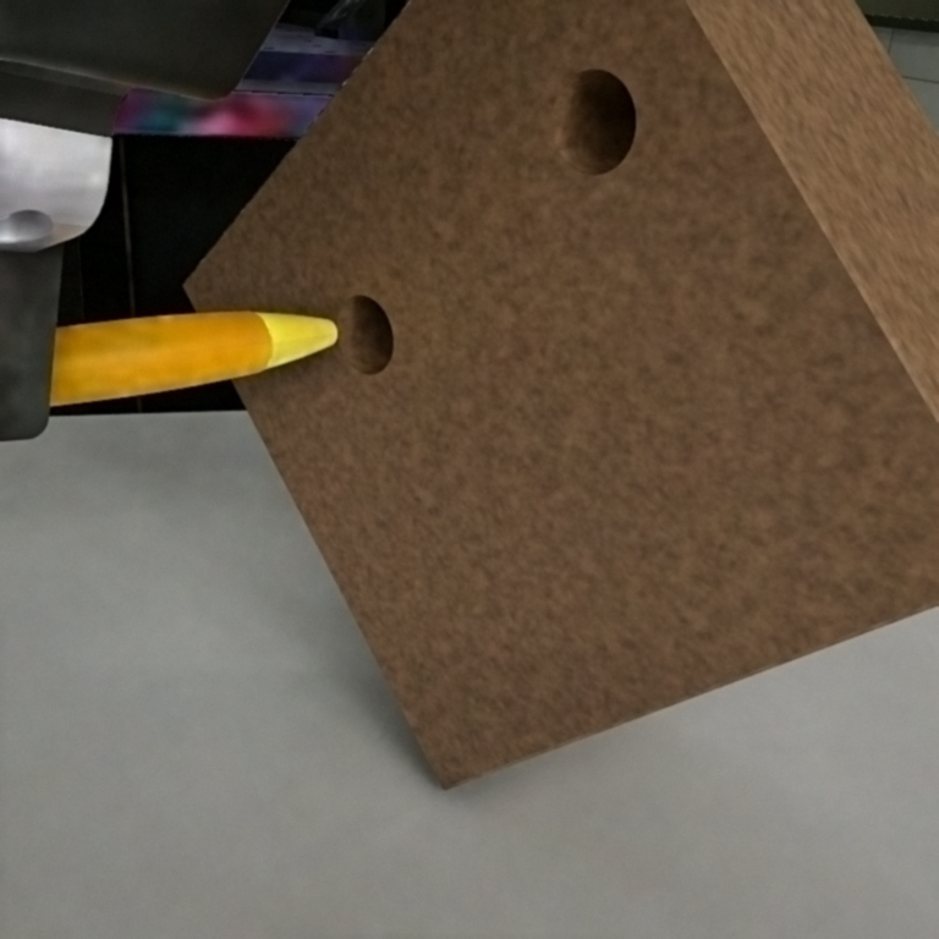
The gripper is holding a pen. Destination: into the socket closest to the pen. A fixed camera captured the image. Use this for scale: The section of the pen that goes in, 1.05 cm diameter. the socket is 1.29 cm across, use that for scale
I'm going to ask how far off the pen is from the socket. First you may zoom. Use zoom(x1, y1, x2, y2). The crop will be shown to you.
zoom(60, 170, 440, 550)
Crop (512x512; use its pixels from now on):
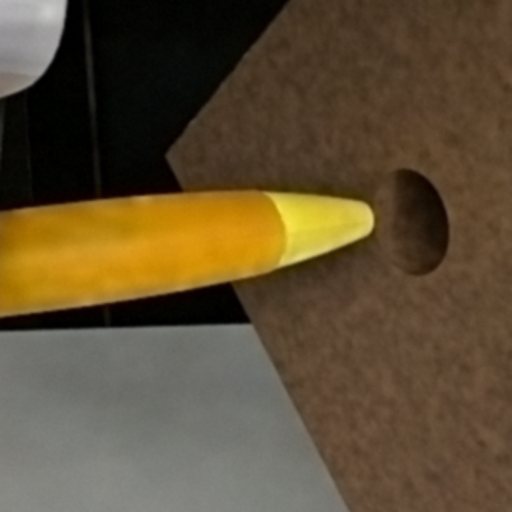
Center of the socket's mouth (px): (410, 222)
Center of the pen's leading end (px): (363, 218)
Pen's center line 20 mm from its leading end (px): (227, 235)
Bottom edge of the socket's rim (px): (422, 275)
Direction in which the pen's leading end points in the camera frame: [0.66, -0.18, 0.73]
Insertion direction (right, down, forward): [0.65, -0.25, 0.72]
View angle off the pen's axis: 48.5°
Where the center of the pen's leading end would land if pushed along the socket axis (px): (379, 215)
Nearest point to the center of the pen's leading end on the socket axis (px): (393, 226)
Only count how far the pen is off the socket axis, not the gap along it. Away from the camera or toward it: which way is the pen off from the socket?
away
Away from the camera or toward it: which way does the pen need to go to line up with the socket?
toward
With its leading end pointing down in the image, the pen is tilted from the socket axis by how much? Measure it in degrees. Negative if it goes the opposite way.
+4.2
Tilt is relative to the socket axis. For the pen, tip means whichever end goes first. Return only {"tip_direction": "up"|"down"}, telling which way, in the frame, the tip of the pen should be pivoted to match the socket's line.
{"tip_direction": "up"}
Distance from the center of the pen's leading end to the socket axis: 5.2 mm
